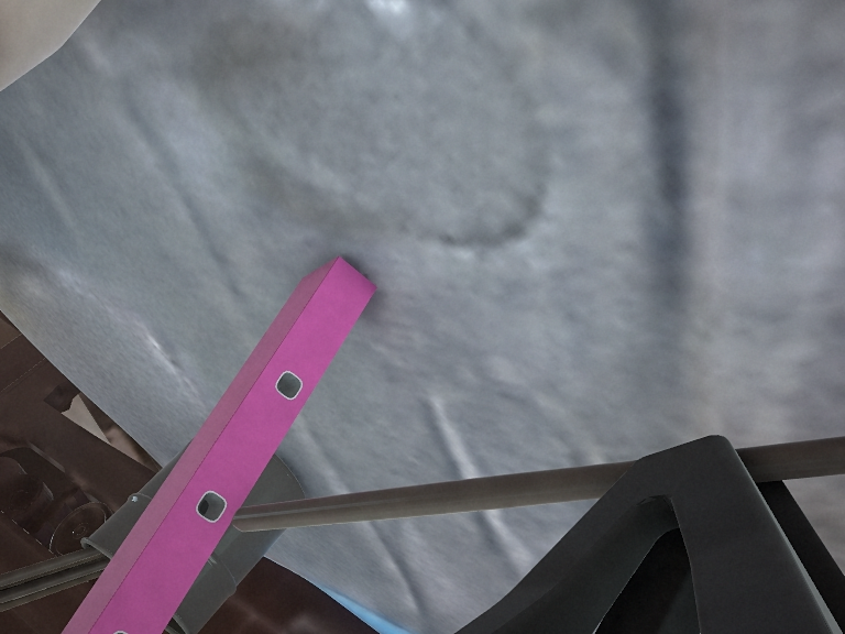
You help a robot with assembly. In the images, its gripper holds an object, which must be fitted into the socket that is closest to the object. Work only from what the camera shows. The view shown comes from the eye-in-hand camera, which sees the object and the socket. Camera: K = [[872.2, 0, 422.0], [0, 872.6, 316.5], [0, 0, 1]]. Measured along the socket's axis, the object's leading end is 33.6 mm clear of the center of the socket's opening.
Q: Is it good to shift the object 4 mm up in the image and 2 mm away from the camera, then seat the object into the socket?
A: Not yet. Swing the object's back end 8 deg towards the camera, pivoting on its leading end. Then make that move, and guide it straight in.
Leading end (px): (241, 519)
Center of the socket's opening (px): (211, 506)
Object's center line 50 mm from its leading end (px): (346, 508)
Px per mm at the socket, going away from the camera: 3.2
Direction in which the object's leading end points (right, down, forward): [-0.63, 0.22, 0.75]
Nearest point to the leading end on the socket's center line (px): (249, 503)
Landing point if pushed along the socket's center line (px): (203, 520)
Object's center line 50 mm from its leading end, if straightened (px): (317, 517)
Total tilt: 9 deg
